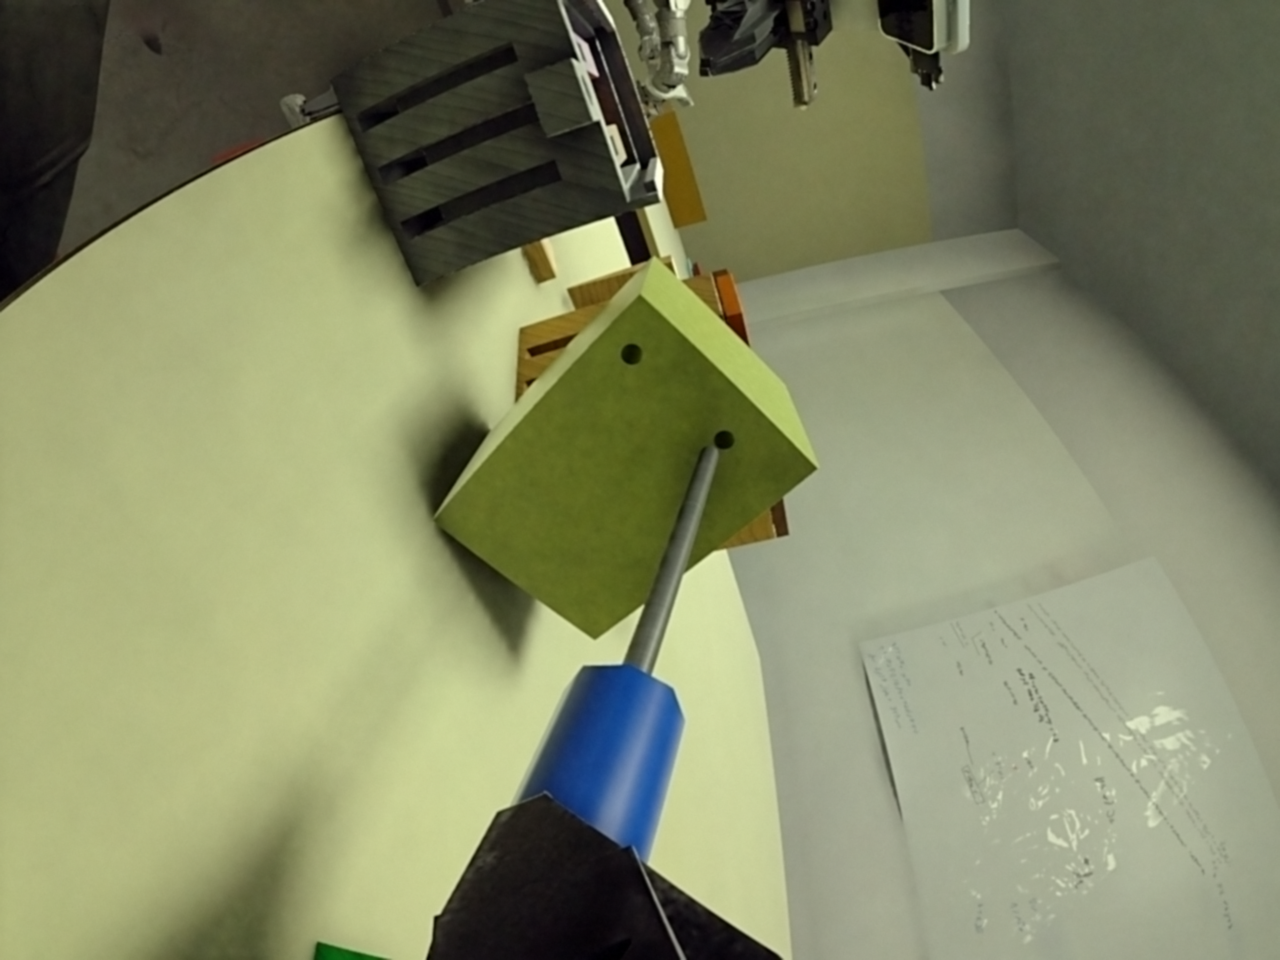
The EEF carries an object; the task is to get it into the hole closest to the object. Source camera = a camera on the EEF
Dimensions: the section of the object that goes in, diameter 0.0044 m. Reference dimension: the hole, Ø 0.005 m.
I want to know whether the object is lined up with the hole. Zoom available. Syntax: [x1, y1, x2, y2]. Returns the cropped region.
[640, 390, 780, 530]
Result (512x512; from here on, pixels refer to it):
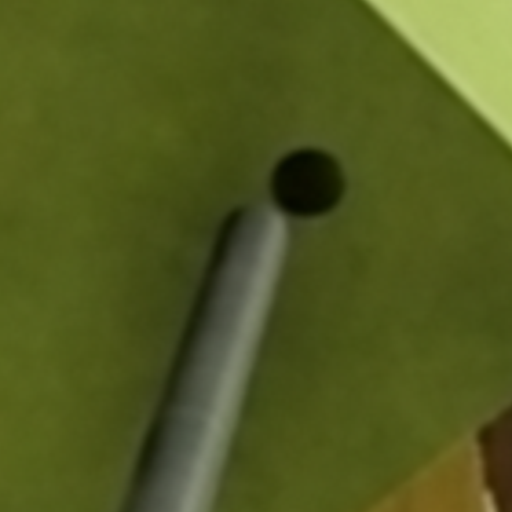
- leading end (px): (257, 224)
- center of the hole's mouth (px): (308, 183)
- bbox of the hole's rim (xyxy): [269, 147, 346, 217]
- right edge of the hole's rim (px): (346, 179)
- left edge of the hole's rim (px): (269, 186)
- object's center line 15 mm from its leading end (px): (222, 330)
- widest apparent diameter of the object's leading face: 65 px
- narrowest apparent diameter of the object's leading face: 58 px
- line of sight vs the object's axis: 25.9 deg
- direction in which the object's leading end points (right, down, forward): [0.24, -0.46, 0.86]
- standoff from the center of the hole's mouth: 0.0027 m
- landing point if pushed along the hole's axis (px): (255, 205)
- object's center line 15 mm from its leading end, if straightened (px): (265, 339)
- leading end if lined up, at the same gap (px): (310, 201)
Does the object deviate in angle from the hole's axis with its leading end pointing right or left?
right
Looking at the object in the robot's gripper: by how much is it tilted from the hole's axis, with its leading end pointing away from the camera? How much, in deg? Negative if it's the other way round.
2.8
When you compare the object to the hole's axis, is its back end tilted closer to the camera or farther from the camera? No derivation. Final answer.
closer
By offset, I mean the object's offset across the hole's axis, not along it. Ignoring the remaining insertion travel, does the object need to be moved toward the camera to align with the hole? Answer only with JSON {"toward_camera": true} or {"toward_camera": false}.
{"toward_camera": true}
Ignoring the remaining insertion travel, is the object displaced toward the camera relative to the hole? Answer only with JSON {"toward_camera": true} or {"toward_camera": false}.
{"toward_camera": false}
